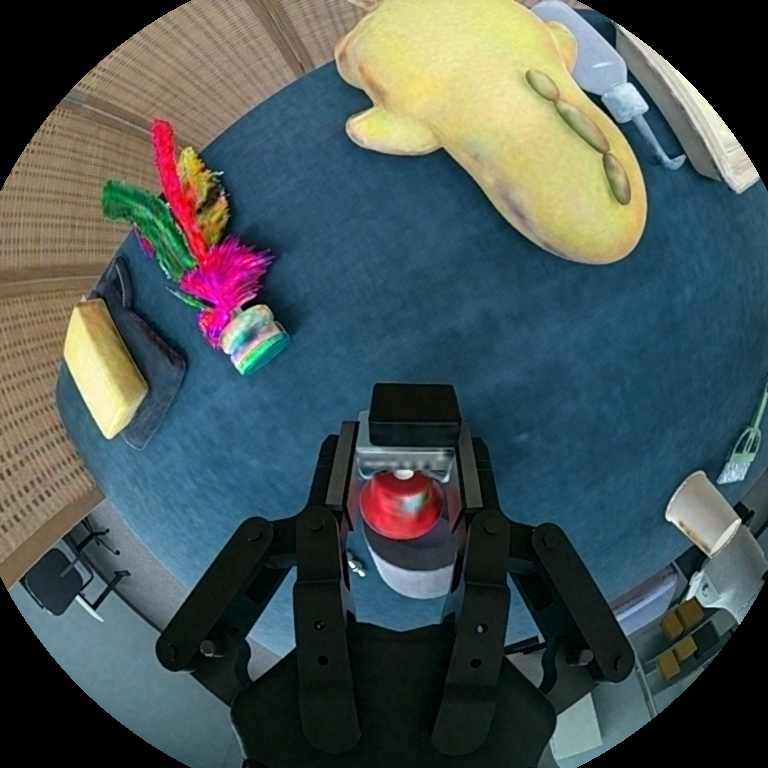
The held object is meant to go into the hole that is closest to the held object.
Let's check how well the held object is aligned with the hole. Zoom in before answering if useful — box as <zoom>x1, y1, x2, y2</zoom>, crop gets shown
<zoom>240, 370, 490, 620</zoom>
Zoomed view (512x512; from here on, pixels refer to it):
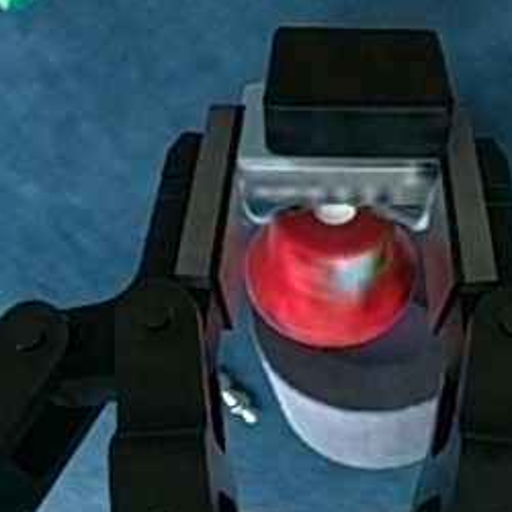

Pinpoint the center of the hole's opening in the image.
(375, 298)

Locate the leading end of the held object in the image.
(330, 276)

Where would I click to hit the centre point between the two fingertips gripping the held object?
(336, 161)

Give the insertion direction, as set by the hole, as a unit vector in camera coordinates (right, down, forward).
[0.13, 0.83, 0.54]

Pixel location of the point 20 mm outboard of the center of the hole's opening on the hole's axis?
(372, 257)

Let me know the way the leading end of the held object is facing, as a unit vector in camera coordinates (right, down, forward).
[0.01, 0.83, 0.55]

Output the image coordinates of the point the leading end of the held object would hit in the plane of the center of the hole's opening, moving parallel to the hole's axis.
(337, 316)

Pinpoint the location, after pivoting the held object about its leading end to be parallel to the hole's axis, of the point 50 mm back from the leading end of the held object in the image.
(305, 124)

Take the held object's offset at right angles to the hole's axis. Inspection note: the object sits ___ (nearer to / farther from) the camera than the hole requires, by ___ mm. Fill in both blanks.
Nearer to, 4 mm

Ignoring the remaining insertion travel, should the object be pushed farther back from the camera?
Yes.

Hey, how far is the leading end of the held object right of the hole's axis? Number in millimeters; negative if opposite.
-10

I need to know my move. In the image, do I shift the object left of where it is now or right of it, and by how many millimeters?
Right of it, 10 mm

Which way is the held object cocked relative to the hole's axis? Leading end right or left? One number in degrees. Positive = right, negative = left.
-7

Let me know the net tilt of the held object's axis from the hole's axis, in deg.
7 degrees
